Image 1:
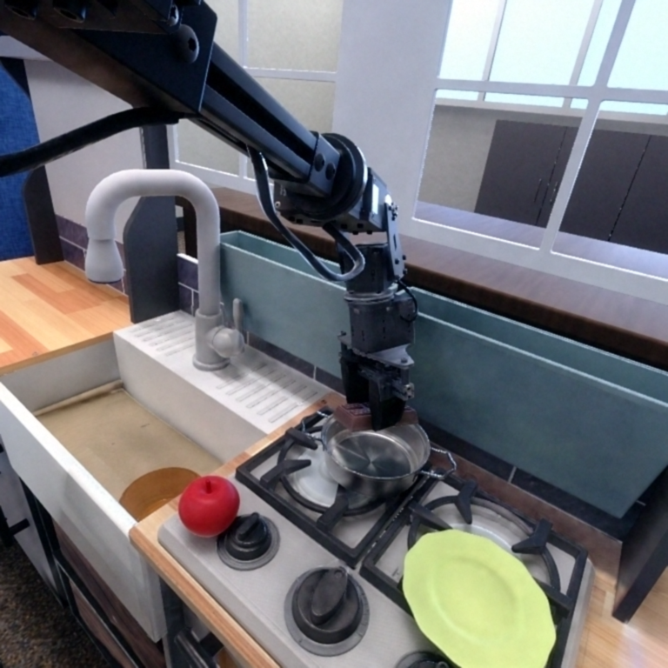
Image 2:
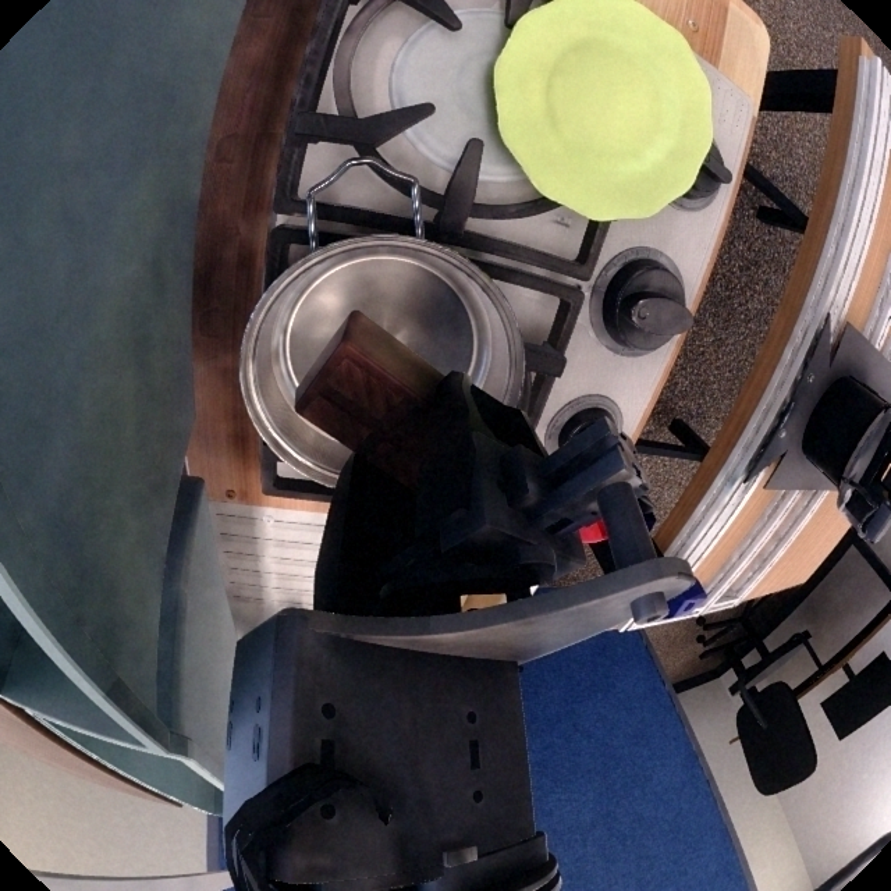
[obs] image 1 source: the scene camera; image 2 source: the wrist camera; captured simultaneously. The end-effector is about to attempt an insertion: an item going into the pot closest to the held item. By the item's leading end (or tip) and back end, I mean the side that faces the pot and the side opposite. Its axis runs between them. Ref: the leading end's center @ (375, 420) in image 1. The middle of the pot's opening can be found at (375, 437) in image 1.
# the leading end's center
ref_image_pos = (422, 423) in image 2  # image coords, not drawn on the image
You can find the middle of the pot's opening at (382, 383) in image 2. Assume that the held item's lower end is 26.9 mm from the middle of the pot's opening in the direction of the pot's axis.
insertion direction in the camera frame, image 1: [-0.10, 0.88, 0.46]
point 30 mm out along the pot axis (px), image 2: (386, 431)
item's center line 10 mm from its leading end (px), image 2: (416, 447)
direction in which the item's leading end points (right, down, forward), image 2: [0.11, -0.65, 0.75]
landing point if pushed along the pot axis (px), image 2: (413, 382)
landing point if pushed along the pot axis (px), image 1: (371, 444)
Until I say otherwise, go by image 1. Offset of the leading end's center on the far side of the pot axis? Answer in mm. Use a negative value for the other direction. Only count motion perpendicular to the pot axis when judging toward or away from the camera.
-10
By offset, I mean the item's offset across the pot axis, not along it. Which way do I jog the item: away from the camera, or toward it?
away
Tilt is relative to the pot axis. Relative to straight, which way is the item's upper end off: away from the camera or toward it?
Its upper end is off away from the camera.
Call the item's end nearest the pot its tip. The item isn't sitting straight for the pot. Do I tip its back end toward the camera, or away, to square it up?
Toward
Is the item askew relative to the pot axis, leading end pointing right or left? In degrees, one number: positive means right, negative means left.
+3
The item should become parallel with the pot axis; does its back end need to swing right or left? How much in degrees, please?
3° right
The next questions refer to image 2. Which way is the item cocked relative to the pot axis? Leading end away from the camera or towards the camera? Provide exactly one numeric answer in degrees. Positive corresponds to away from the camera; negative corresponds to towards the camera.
-5
